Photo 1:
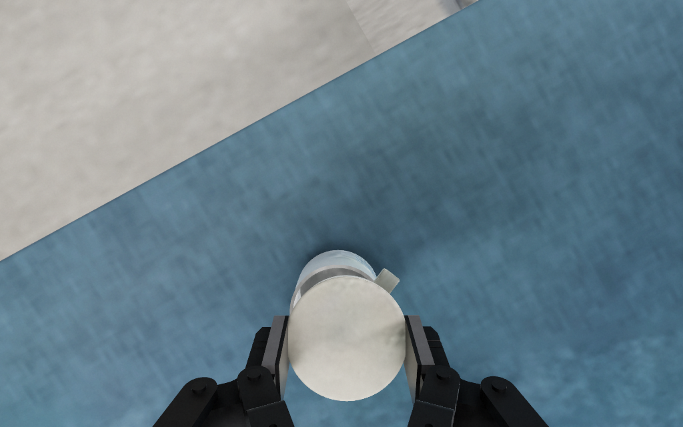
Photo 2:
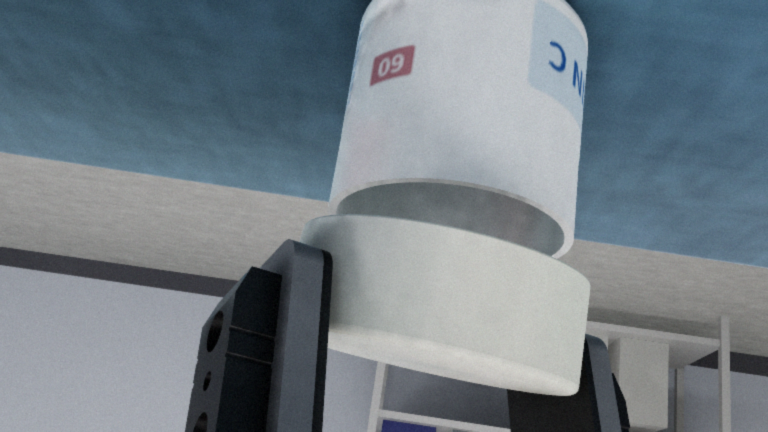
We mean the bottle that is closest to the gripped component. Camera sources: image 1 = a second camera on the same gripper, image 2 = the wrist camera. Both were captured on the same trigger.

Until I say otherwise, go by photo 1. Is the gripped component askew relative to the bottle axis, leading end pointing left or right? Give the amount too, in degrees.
left, 0.4 degrees
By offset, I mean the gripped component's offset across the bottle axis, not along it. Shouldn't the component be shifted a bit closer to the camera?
Yes
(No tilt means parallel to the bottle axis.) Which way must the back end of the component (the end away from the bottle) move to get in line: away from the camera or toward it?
Away from the camera
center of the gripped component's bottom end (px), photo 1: (346, 330)
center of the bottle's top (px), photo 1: (337, 312)
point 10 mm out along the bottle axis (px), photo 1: (337, 318)
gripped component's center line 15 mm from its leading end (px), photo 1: (346, 336)
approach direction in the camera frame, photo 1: [-0.01, -0.07, 1.00]
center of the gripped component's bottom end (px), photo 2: (444, 260)
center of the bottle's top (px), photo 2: (448, 230)
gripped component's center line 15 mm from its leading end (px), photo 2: (427, 340)
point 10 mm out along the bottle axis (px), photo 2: (442, 278)
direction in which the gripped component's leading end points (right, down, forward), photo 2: [0.22, -0.95, 0.24]
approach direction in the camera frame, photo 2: [0.15, -0.92, 0.36]
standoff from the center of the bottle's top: 9 mm
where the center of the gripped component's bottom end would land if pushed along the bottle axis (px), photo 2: (449, 216)
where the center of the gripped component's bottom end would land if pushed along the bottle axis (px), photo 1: (345, 324)
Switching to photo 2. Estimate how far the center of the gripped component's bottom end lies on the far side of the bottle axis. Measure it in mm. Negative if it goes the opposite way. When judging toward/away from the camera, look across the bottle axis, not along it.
-7
